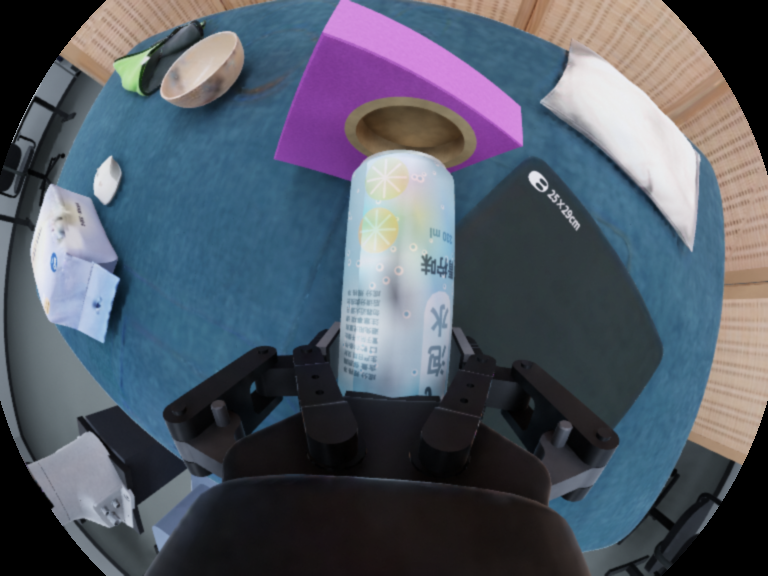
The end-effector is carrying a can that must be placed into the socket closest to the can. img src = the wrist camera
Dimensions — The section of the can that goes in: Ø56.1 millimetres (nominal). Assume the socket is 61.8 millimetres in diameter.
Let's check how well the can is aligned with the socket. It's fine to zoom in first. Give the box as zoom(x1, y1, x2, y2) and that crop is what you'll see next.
zoom(180, 30, 650, 500)
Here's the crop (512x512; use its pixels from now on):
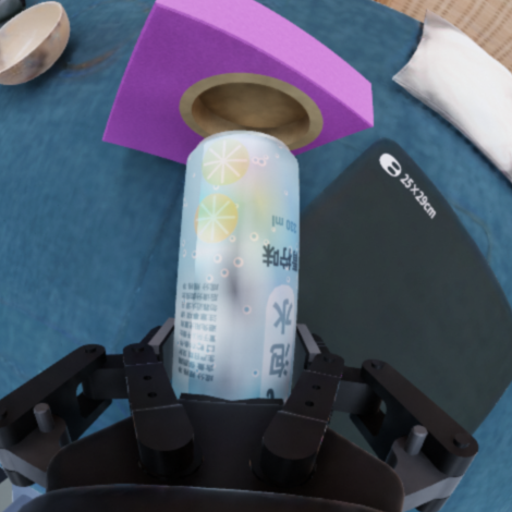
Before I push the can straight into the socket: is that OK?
No. Swing the can's rear end 5.9° left, pivoting on its leading end. Move the can 0.005 m towards the camera. Then guide it straight in.
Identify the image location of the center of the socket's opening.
[250, 119]
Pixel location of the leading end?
[243, 154]
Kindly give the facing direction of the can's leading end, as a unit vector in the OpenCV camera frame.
[0.06, -1.00, 0.06]
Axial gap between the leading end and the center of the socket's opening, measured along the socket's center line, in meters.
0.019 m
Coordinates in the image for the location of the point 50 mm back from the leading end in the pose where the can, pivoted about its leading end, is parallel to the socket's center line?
[227, 249]
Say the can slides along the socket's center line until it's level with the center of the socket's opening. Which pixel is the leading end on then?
[248, 124]
